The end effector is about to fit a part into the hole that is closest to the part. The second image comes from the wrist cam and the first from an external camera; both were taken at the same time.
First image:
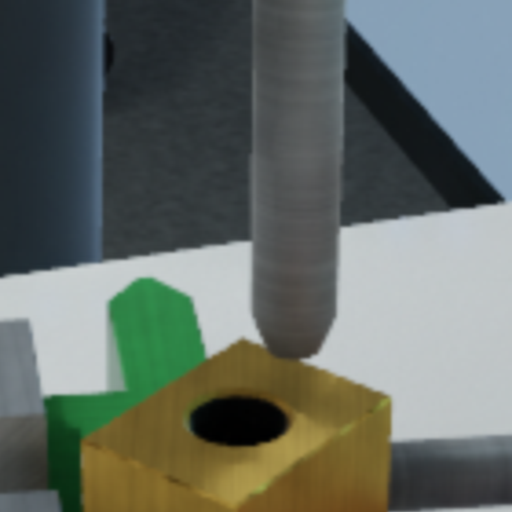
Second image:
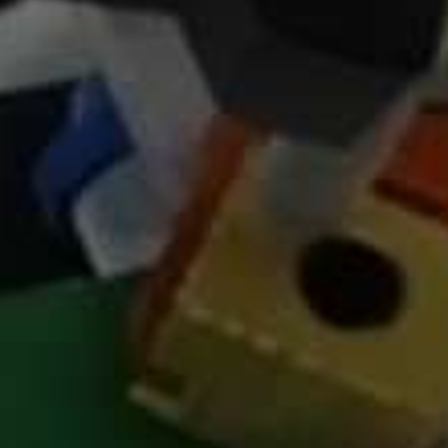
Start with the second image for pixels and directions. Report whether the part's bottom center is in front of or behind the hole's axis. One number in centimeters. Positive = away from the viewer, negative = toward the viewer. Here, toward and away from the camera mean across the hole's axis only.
+0.03
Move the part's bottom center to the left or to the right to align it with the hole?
right
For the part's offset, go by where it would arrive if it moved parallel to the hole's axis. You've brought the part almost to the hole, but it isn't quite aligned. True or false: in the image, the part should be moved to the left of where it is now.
False
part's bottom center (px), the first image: [293, 348]
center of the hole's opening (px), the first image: [237, 417]
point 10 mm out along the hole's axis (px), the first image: [240, 323]
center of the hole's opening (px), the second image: [350, 282]
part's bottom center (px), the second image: [292, 214]
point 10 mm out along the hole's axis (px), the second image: [383, 233]
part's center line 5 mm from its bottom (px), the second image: [306, 188]
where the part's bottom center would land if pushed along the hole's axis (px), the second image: [279, 237]
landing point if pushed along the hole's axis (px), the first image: [291, 392]
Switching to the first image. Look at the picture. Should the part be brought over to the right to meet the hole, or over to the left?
left
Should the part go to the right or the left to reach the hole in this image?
The left
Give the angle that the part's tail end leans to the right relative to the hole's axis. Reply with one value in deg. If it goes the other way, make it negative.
-1
